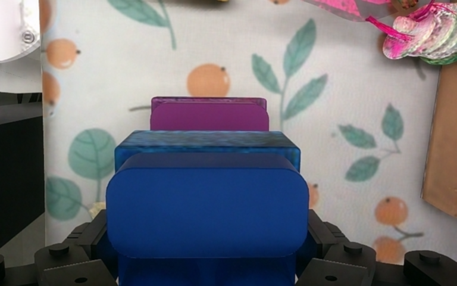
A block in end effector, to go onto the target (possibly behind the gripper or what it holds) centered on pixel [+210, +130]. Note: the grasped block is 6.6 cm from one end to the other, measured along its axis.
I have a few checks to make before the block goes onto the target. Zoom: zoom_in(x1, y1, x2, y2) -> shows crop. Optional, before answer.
zoom_in(110, 16, 380, 286)
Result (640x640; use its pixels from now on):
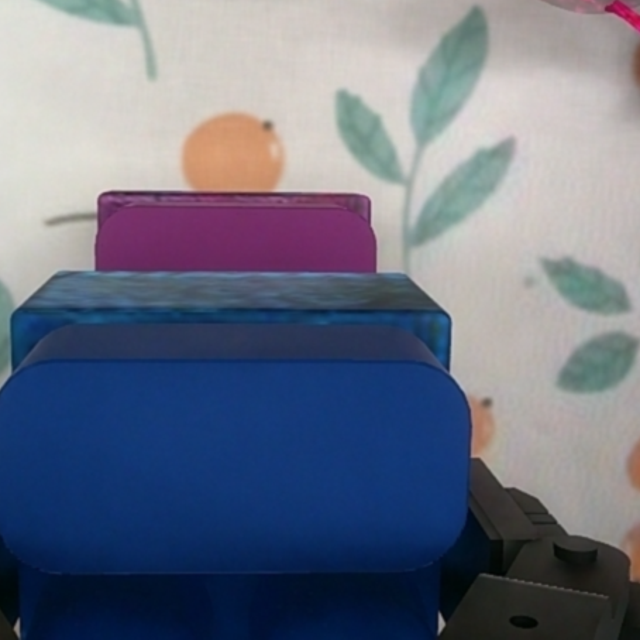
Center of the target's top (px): (236, 272)
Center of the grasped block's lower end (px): (231, 444)
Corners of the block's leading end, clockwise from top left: (51, 270), (411, 273), (398, 606), (59, 608)
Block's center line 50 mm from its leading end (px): (232, 563)
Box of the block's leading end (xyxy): [51, 270, 411, 608]
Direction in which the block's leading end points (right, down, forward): [-0.05, -0.18, 0.98]
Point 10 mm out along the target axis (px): (237, 277)
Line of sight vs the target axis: 6°
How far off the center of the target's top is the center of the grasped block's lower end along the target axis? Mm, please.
Unclear from nearly end-on: about 26 to 49 mm. A look from the side would settle it.
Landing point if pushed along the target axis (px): (229, 400)
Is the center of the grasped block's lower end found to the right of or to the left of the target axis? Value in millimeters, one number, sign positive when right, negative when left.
-1.8
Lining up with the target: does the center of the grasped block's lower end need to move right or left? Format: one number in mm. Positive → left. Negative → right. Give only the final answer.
-1.8
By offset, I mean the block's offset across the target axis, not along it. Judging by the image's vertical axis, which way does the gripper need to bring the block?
Up
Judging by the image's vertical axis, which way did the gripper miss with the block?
Down
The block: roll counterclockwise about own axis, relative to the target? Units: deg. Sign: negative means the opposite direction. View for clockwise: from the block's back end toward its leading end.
0
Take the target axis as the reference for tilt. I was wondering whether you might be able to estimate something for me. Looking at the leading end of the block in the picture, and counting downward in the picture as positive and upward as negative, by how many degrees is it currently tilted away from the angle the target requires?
-3°
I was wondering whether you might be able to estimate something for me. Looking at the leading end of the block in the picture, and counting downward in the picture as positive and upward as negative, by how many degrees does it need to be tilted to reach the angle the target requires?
+3°
